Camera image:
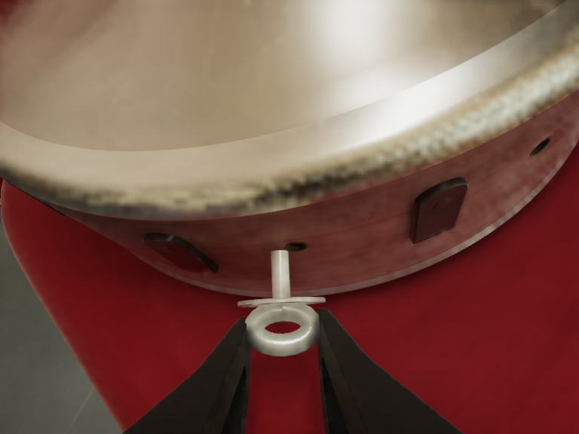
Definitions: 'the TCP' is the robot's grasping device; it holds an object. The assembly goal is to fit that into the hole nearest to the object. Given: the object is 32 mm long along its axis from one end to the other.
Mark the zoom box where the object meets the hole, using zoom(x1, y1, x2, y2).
zoom(190, 190, 340, 340)
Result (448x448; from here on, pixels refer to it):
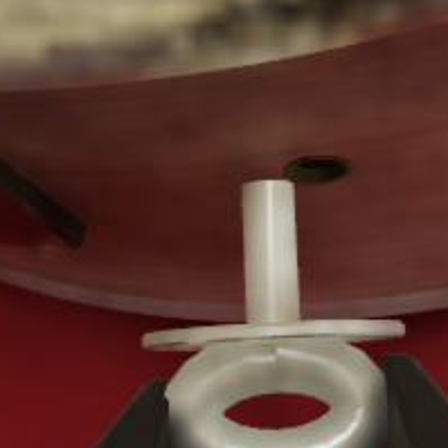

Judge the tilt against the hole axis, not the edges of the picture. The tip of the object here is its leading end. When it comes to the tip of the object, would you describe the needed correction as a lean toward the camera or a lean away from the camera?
Away

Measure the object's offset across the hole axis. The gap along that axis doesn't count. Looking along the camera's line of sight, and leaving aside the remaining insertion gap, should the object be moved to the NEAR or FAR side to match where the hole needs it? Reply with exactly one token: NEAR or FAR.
FAR

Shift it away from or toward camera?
Away
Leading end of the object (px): (267, 184)
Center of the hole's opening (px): (318, 172)
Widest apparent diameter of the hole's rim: 56 px
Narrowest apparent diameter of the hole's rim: 21 px
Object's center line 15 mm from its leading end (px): (273, 326)
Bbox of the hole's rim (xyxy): [290, 161, 346, 182]
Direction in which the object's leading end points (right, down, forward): [-0.05, -0.96, 0.27]
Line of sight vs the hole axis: 67°
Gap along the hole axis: 3 mm
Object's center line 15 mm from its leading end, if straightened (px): (274, 322)
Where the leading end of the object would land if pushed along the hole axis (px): (266, 161)
